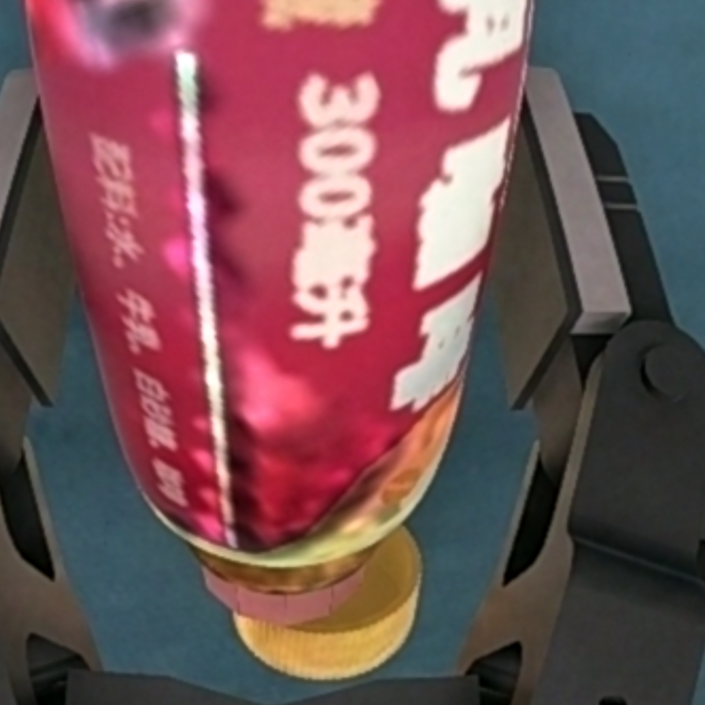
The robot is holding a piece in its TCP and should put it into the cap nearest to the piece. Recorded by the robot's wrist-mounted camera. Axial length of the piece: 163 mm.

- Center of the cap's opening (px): [325, 558]
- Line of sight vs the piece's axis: 33 deg
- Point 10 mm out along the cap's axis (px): [327, 523]
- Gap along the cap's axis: 4.0 mm
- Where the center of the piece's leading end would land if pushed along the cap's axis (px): [283, 566]

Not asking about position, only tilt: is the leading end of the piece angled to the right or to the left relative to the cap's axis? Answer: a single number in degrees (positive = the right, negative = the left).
-1

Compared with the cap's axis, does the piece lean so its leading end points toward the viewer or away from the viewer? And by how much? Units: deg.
Away, 11 deg

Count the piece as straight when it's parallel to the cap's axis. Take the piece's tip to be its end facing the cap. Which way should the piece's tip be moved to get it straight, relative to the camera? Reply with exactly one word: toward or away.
toward

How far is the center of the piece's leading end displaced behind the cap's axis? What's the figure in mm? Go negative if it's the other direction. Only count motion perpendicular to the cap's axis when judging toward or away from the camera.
-2.1

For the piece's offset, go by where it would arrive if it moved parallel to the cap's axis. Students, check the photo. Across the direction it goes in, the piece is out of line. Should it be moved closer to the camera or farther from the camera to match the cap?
Farther
